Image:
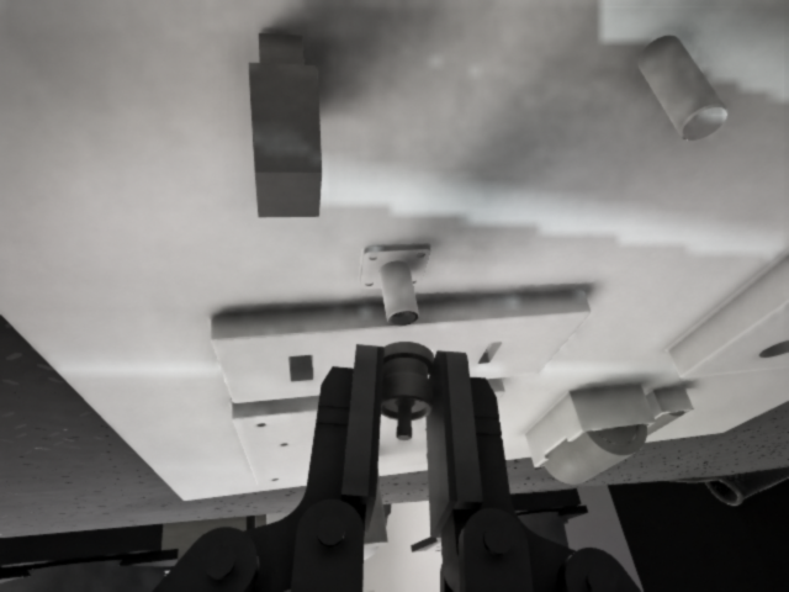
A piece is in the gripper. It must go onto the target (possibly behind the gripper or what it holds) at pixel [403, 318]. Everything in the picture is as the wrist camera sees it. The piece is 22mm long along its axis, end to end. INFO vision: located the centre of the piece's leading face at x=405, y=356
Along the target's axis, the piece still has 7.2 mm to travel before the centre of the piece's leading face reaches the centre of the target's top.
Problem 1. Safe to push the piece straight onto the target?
No. Swing the piece's back end 9 degrees right and 8 degrees to the far side, pivoting on its leading end. Shift the piece 1.1 mm right and 6.8 mm to the near side. Then guide it straight on.
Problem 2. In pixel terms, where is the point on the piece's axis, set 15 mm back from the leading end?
x=404, y=409
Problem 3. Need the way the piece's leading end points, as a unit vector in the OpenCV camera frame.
[0.03, -0.79, 0.61]
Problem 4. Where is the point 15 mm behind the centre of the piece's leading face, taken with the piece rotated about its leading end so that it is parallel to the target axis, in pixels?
x=415, y=411
